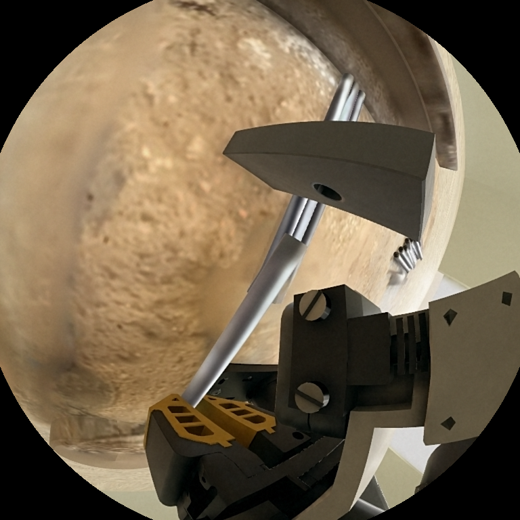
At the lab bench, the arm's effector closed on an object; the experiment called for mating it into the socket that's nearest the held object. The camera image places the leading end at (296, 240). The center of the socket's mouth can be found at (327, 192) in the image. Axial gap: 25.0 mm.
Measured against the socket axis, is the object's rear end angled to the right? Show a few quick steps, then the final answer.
Leading end at (296, 240)
50 mm back along its center line: (237, 332)
If it were straight, that would be at (244, 333)
The difference has a component of 7.0 px to the left
At about 2.1 px/mm, that's 7.0 / 2.1 = 3.3 mm
Its rear end leans asin(3.3 / 50) = 4° that way, so its leading end points to the right
So: No
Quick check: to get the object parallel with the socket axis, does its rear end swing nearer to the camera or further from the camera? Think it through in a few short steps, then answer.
If it were straight, the object would be seen about 89° from end-on
It's seen about 86° from end-on
Its rear end leans 89 - 86 = 3° nearer to the camera, so its leading end points further from the camera
So: Further
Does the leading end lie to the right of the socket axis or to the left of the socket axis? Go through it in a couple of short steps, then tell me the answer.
Leading end at (296, 240), socket at (327, 192)
Gap along the axis ≈ 25.0 mm
Pushed straight in, it lands at (322, 189)
Its miss has a component of 5.7 px to the left
Scale that way ≈ 2.32 px/mm
Offset = 5.7 / 2.32 = 2.5 mm
So: Left
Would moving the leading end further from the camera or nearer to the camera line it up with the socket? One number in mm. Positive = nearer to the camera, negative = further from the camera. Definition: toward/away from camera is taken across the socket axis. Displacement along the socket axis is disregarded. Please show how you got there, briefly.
Leading end at (296, 240), socket at (327, 192)
Gap along the axis ≈ 25.0 mm
Pushed straight in, it lands at (322, 189)
Its miss has a component of 0.5 px nearer to the camera
Scale that way ≈ 0.69 px/mm
Offset = 0.5 / 0.69 = 0.7 mm
So: -0.7
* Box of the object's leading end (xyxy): [285, 232, 308, 247]
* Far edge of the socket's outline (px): (325, 196)
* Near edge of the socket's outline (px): (330, 187)
